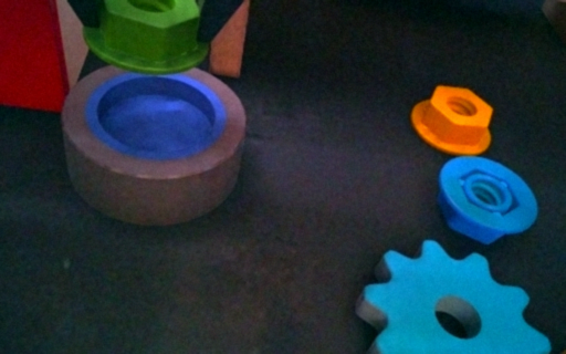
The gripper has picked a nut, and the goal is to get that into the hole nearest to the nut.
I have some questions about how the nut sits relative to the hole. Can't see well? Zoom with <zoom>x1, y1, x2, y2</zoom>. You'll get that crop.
<zoom>50, 0, 290, 240</zoom>
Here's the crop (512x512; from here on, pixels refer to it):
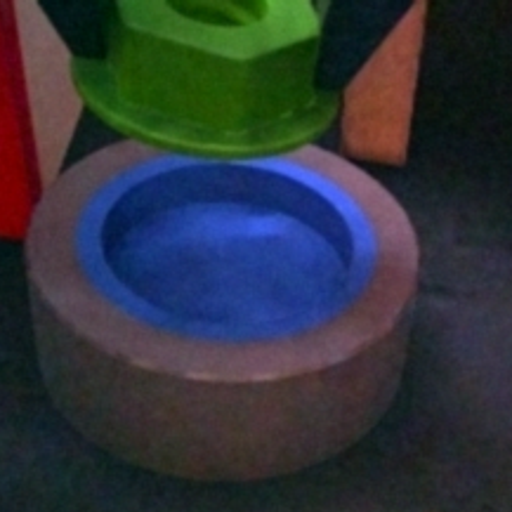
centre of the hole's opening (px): (230, 237)
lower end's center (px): (208, 84)
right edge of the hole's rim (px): (353, 243)
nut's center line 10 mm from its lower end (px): (214, 16)
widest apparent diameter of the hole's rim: 252 px
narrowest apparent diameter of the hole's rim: 159 px
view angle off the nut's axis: 57°
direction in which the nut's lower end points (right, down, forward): [-0.25, 0.68, 0.68]
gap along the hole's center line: 23.8 mm
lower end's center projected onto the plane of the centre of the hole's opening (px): (206, 223)
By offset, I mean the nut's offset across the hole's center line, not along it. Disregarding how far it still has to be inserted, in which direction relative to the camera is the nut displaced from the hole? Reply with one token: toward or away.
away
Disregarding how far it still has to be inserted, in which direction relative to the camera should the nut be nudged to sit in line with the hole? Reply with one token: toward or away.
toward
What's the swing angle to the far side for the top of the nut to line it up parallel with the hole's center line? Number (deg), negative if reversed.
0
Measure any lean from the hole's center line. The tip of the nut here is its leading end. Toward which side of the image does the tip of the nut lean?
Left
